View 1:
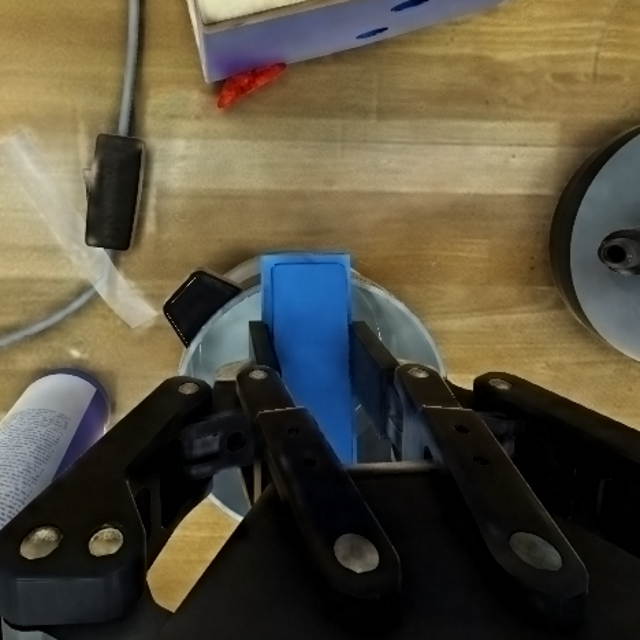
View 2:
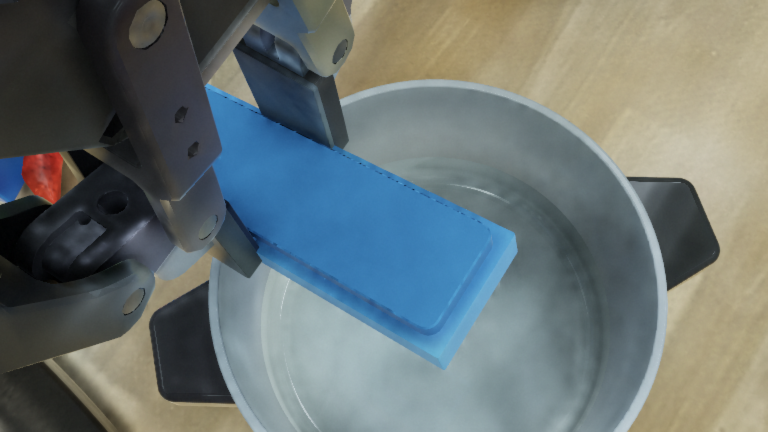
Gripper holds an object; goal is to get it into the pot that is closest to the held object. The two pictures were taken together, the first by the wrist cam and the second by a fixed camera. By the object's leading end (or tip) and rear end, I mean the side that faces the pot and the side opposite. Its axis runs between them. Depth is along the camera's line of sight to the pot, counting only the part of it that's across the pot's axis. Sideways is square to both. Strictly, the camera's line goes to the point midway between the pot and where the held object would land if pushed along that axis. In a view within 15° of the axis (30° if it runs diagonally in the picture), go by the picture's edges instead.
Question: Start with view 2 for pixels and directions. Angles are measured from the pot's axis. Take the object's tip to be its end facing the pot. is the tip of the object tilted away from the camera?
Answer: no

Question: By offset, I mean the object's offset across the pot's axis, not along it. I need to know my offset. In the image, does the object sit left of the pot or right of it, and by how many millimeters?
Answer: Left of it, 27 mm

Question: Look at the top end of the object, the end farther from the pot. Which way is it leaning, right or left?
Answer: Left

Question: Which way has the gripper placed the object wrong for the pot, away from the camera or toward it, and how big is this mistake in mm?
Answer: Away from the camera, 14 mm.

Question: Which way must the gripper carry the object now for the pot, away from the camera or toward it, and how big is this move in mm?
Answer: Toward the camera, 14 mm.

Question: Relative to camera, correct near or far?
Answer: Near
